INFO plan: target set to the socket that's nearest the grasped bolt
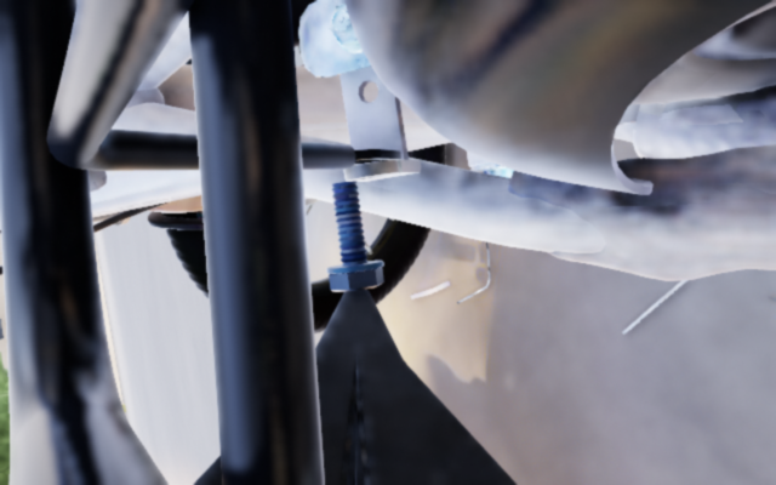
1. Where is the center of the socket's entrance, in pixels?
(372, 177)
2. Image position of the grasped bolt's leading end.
(344, 182)
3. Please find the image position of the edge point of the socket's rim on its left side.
(356, 179)
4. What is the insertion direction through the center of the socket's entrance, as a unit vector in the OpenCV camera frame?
[-0.14, -0.99, -0.03]
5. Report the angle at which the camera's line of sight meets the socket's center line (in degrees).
86°
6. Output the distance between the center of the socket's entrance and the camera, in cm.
15.5 cm
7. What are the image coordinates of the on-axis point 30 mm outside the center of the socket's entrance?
(391, 310)
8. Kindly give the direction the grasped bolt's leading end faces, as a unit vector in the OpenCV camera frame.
[-0.13, -0.99, -0.04]
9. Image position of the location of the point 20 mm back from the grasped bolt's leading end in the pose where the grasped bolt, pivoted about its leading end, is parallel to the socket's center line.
(357, 278)
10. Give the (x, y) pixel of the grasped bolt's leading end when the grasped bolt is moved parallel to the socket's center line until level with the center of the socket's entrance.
(343, 178)
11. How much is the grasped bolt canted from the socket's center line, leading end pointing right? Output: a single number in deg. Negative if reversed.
0
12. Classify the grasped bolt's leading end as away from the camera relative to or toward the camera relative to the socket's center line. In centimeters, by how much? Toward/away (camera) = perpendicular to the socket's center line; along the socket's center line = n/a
Can't tell exactly from this view: probably between 1.9 cm toward and 0.2 cm toward. I'd look again from closer, or from another side.
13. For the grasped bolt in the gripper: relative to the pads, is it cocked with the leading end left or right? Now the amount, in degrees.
Left, 8°
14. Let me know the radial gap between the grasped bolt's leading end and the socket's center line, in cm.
1.2 cm
